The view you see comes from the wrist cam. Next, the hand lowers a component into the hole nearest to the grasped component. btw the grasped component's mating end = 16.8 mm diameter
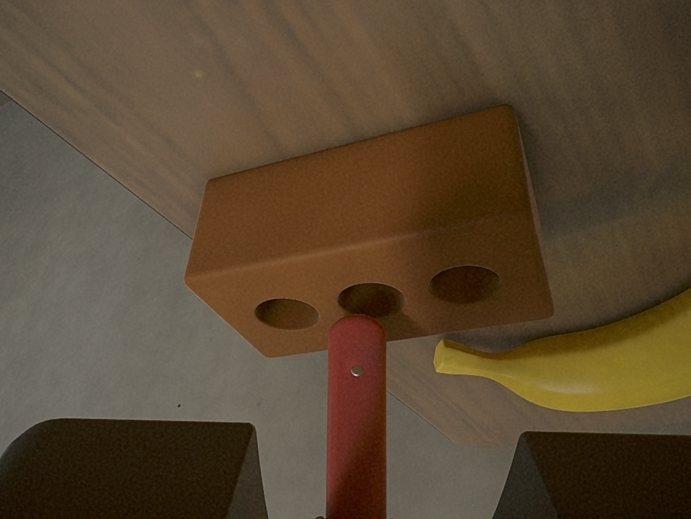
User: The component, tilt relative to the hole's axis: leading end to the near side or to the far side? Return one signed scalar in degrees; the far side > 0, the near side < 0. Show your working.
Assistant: Leading end at (357, 318)
30 mm back along its center line: (356, 420)
If it were straight, that would be at (355, 418)
The difference has a component of 2.6 px to the far side
At about 1.36 px/mm, that's 2.6 / 1.36 = 1.9 mm
Its tail end leans asin(1.9 / 30) = 4° that way, so its leading end points to the near side
Final answer: -4

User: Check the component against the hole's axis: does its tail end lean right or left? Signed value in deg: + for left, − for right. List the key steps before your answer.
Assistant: Leading end at (357, 318)
30 mm back along its center line: (356, 420)
If it were straight, that would be at (355, 418)
The difference has a component of 1.4 px right
At about 3.77 px/mm, that's 1.4 / 3.77 = 0.4 mm
Its tail end leans asin(0.4 / 30) = 1° that way, so its leading end points left
Final answer: -1

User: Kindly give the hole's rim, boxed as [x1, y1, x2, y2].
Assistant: [338, 283, 405, 317]

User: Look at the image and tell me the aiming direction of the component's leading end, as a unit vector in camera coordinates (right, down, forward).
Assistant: [0.02, -0.86, 0.52]

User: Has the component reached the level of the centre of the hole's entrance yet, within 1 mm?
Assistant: No

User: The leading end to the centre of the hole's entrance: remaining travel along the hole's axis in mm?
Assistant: 6.0 mm

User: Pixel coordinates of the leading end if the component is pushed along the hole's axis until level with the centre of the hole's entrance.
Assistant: (357, 301)

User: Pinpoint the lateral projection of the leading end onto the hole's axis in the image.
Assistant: (371, 319)

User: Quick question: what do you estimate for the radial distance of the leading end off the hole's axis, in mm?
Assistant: 4.1
